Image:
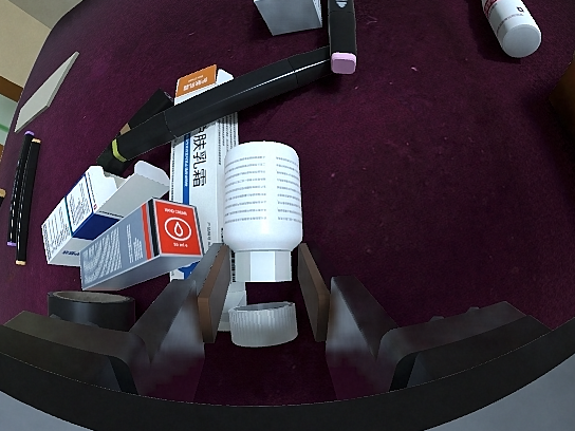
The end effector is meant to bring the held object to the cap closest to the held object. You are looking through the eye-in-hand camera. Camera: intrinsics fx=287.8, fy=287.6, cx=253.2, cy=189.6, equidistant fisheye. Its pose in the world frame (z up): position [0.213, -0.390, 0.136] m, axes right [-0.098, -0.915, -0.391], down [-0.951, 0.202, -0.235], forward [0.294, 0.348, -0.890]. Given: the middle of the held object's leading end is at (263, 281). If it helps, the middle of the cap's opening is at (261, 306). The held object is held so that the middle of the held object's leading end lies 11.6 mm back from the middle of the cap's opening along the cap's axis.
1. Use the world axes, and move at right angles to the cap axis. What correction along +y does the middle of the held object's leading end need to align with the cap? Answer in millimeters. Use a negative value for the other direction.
5.3
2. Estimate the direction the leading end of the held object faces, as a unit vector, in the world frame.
[-1.00, 0.09, 0.02]
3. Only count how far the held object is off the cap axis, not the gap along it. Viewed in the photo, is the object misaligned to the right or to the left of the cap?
Right
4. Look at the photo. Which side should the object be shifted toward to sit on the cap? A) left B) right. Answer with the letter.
A
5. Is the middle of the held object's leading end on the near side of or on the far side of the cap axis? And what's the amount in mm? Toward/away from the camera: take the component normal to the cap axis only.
Unclear from this view: somewhere between 18.0 mm to the near side and 1.0 mm to the far side. I'd look again from closer, or from another side.
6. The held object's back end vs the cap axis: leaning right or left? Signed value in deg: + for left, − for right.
-5
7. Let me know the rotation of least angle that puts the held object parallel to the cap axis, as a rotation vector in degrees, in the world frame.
[0, -1, 5]
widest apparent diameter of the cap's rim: 57 px
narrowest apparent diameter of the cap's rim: 6 px
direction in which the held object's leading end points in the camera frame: [0.01, 0.96, -0.28]
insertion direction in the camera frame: [0.10, 0.95, -0.29]
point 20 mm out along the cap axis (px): (257, 262)
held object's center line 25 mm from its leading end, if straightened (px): (257, 222)
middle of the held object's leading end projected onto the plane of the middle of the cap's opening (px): (266, 308)
